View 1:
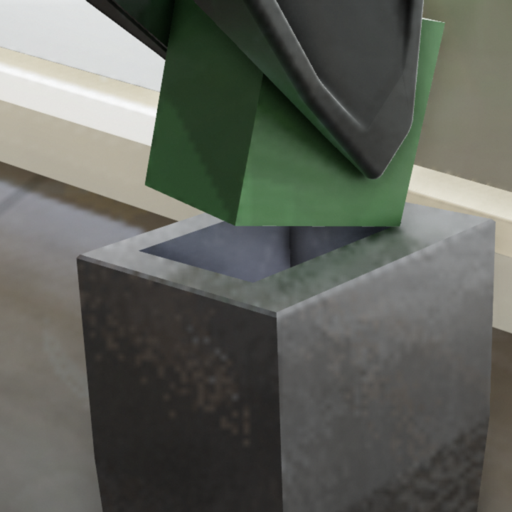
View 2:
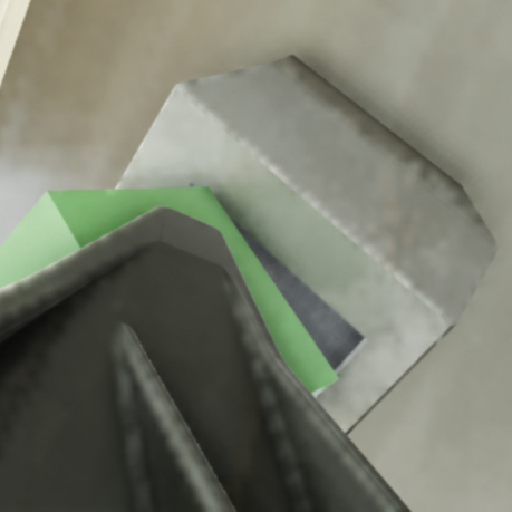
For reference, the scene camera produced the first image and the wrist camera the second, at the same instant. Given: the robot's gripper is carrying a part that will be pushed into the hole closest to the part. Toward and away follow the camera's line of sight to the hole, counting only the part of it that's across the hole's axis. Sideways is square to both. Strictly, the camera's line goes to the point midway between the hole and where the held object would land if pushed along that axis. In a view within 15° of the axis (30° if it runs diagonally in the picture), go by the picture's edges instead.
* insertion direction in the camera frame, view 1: [0.05, 0.94, 0.34]
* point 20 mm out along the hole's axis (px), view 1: (268, 126)
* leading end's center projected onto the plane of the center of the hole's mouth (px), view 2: (235, 309)
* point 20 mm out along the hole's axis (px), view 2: (175, 360)
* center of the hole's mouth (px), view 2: (235, 311)

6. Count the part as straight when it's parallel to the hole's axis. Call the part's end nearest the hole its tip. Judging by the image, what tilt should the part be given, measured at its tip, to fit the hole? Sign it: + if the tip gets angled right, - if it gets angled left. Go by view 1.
12.6°

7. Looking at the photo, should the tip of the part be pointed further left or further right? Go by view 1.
It should be pointed further right.
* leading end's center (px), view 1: (273, 206)
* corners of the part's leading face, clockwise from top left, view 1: (144, 185), (305, 189), (400, 226), (235, 226)

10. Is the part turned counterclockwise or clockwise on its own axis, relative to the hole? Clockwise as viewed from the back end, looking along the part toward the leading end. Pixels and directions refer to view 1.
clockwise
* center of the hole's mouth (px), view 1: (272, 236)
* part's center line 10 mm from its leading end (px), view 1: (284, 150)
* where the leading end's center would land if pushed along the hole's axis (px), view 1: (274, 236)
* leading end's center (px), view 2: (220, 321)

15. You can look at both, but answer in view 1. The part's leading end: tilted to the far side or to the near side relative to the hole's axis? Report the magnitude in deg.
5.1° to the near side
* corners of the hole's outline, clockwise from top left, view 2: (190, 182), (368, 340), (279, 437), (123, 287)

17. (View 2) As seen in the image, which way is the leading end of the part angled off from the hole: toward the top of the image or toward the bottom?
bottom

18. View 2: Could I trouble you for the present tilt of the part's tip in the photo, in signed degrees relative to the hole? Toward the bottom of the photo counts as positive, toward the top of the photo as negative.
+13.2°
